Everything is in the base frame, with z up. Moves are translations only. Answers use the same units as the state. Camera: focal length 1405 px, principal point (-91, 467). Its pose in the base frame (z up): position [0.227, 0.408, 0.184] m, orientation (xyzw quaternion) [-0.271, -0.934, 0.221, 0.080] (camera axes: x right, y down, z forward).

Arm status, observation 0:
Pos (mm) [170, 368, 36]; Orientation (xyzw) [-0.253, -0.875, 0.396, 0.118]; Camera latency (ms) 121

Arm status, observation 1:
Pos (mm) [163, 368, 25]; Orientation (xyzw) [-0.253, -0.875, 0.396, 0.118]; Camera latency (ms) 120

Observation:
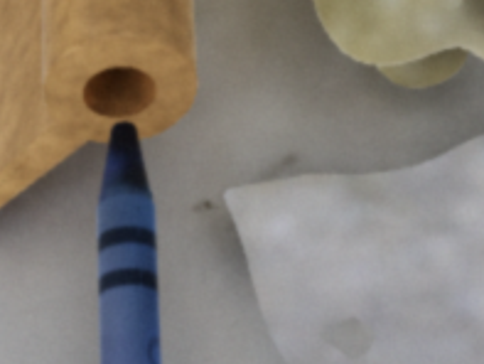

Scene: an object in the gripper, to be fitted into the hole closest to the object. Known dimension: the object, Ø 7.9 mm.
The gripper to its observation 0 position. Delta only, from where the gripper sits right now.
[7, 0, 11]
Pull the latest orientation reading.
[-0.253, -0.875, 0.396, 0.118]
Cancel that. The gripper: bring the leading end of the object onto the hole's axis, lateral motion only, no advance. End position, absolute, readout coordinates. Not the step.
[163, 368, 25]
